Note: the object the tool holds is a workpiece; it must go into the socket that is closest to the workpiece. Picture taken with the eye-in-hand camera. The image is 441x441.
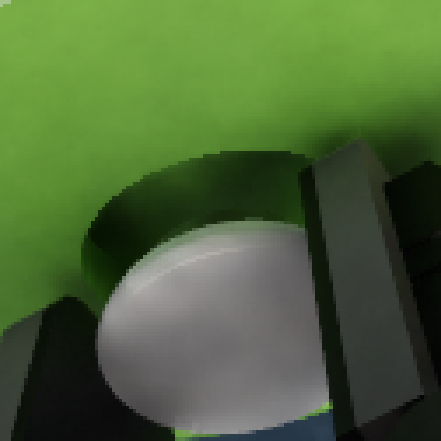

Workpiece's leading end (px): [231, 275]
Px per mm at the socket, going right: 9.2
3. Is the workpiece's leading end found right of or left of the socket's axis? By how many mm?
Left, 0.2 mm
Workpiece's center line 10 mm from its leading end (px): [243, 353]
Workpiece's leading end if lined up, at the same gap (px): [233, 275]
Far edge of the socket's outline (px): [241, 324]
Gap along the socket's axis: 3.7 mm
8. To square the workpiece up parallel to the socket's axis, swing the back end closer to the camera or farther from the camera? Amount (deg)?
Farther, 9°
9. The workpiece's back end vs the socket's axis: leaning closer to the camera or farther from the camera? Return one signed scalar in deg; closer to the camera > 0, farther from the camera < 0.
+9
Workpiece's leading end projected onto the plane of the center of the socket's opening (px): [226, 246]
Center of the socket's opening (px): [227, 246]
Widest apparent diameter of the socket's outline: 294 px
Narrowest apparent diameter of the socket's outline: 172 px
